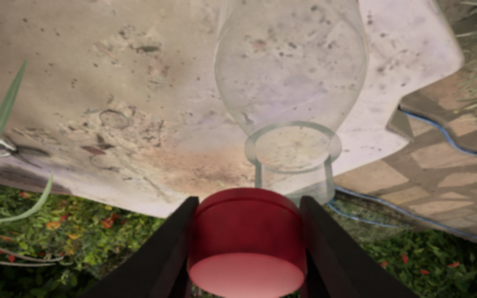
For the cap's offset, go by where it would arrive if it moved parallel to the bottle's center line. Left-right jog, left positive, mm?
-14.1 mm
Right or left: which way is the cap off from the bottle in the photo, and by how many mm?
Left, 14.1 mm
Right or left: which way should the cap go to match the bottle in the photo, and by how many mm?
Right, 14.1 mm
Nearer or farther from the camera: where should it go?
farther
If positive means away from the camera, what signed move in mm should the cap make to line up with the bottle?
+1.4 mm
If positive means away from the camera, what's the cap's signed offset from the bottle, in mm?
-1.4 mm
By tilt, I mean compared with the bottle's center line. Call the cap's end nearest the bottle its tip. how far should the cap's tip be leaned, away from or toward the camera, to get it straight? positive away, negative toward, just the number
-13.8°
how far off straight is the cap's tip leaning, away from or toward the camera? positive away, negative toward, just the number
+13.8°
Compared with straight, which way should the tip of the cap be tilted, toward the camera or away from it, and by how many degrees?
Toward the camera, 13.8°
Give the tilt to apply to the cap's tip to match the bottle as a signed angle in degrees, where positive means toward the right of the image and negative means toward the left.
+1.9°
